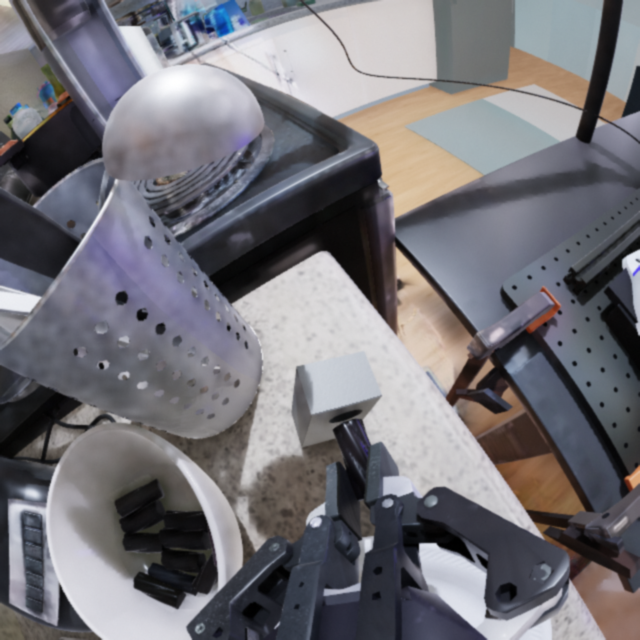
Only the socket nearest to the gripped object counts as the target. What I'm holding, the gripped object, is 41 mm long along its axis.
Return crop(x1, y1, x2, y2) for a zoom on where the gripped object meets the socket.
crop(290, 390, 400, 500)
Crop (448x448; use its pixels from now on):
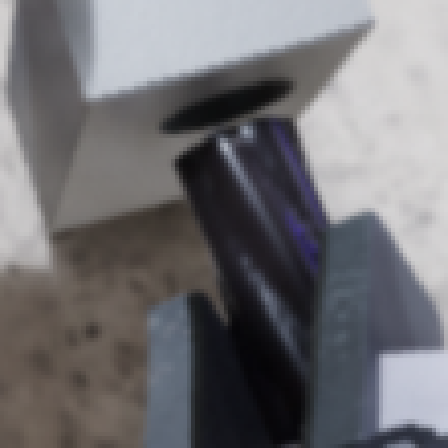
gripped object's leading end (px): (232, 136)
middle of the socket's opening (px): (227, 107)
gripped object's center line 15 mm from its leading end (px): (270, 244)
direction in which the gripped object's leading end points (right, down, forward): [-0.29, -0.81, 0.51]
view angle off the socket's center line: 77.1°

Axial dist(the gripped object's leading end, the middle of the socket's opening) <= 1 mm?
no
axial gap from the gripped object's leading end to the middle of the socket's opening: 4 mm
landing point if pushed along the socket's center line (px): (221, 105)
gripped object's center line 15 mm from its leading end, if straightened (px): (270, 244)
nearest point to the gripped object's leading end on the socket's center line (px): (237, 137)

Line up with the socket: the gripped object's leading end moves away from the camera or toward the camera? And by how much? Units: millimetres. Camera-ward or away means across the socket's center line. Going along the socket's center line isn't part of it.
Can't tell exactly from this view: somewhere between 6 mm toward and 5 mm away. I'd look again from closer, or from another side.

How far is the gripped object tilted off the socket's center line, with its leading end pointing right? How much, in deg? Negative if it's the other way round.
0.1
